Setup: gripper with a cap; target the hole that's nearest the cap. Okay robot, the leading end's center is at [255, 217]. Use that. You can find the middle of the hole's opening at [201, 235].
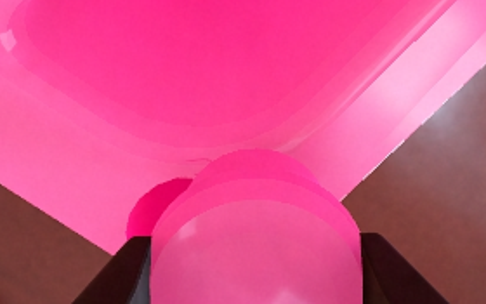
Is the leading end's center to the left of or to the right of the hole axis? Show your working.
Leading end at [255, 217], hole at [201, 235]
Gap along the axis ≈ 6.4 mm
Pushed straight in, it lands at [254, 190]
Its miss has a component of 52.0 px to the right
Scale that way ≈ 6.31 px/mm
Offset = 52.0 / 6.31 = 8.2 mm
=> right
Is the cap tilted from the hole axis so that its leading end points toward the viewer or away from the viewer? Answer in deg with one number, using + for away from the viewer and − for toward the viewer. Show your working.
If it were straight, the cap would be seen about 39° from end-on
It's seen about 29° from end-on
Its rear end leans 39 - 29 = 10° toward the viewer, so its leading end points away from the viewer
=> 10
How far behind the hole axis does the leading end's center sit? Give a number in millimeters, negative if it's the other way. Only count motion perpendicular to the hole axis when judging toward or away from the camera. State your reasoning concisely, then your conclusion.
Leading end at [255, 217], hole at [201, 235]
Gap along the axis ≈ 6.4 mm
Pushed straight in, it lands at [254, 190]
Its miss has a component of 46.7 px toward the viewer
Scale that way ≈ 5.17 px/mm
Offset = 46.7 / 5.17 = 9.0 mm
=> -9.0
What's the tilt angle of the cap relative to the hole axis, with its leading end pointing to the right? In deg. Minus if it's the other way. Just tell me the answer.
0
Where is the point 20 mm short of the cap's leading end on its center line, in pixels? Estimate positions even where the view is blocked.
[256, 298]
